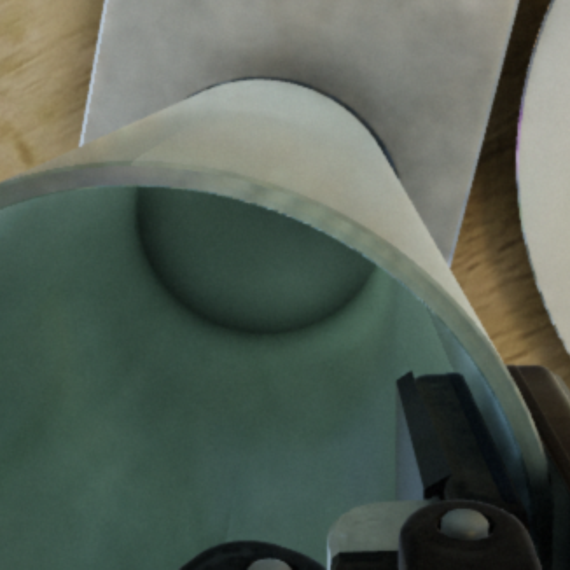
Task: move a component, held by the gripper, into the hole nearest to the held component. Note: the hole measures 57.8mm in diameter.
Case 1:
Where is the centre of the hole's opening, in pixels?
[263, 214]

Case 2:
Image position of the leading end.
[261, 211]

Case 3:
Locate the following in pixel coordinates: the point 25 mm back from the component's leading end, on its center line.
[248, 250]

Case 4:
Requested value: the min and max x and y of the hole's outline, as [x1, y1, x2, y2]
[125, 76, 404, 345]

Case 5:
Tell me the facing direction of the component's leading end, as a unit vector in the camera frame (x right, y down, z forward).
[0.15, -0.25, 0.96]

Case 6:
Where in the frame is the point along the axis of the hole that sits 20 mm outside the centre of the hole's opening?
[252, 244]

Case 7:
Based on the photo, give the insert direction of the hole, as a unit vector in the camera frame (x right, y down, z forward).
[0.15, -0.24, 0.96]

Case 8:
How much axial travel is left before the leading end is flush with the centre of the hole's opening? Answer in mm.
6.6 mm

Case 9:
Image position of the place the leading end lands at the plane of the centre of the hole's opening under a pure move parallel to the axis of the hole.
[264, 202]

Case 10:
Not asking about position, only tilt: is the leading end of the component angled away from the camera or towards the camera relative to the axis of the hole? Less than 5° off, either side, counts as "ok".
ok

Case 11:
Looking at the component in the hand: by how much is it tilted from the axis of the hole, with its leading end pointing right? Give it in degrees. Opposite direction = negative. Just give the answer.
0

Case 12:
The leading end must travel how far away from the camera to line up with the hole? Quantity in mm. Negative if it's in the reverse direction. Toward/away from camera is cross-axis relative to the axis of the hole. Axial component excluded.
2.6

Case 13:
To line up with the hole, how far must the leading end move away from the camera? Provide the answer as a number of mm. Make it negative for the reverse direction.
2.6
